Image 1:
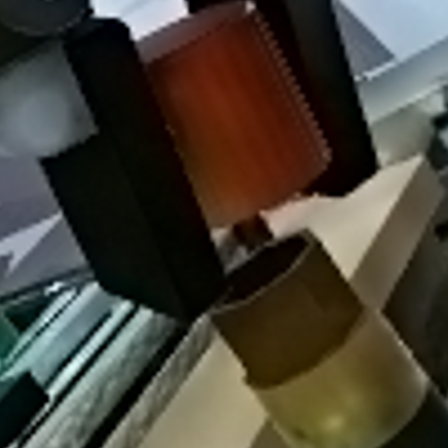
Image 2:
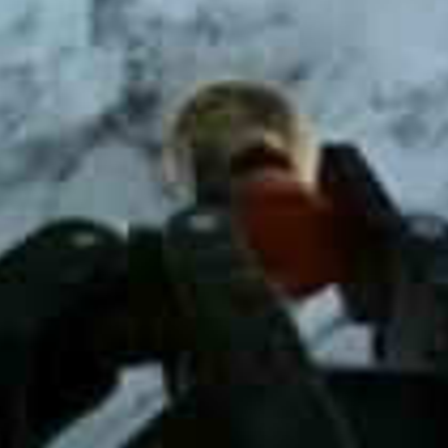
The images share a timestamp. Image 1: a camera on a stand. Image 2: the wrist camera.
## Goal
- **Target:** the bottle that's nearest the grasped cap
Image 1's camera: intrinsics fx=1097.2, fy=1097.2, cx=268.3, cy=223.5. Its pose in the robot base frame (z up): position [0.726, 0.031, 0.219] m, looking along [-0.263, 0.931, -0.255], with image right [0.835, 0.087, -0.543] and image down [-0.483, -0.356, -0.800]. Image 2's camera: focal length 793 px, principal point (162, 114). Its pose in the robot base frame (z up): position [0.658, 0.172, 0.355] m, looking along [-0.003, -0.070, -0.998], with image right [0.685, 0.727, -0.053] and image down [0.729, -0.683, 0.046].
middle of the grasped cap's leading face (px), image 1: (244, 190)
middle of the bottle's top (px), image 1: (257, 271)
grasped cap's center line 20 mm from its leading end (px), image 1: (179, 45)
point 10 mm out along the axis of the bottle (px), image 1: (215, 210)
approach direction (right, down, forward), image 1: [0.54, 0.80, 0.26]
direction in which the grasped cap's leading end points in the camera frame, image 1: [0.38, 0.86, 0.33]
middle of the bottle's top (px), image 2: (256, 185)
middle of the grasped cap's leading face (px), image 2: (269, 218)
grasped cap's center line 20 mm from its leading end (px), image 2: (288, 254)
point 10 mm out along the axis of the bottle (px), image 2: (259, 191)
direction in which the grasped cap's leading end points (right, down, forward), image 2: [-0.05, -0.20, 0.98]
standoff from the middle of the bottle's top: 11.0 mm
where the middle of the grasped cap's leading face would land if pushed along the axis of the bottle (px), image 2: (265, 210)
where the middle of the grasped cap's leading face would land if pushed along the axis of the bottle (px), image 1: (291, 259)

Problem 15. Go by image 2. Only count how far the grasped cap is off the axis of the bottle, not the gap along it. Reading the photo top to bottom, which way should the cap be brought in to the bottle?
Toward the top

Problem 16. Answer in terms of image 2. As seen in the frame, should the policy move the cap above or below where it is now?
Above

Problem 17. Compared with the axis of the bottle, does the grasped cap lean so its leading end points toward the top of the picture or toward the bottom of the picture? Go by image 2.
up

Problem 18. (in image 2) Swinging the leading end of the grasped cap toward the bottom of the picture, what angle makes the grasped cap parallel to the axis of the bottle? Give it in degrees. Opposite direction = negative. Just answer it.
9

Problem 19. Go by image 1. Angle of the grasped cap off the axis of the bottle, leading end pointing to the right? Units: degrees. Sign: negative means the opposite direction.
-9

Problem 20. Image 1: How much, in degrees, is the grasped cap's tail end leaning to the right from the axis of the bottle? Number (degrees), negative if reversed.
9
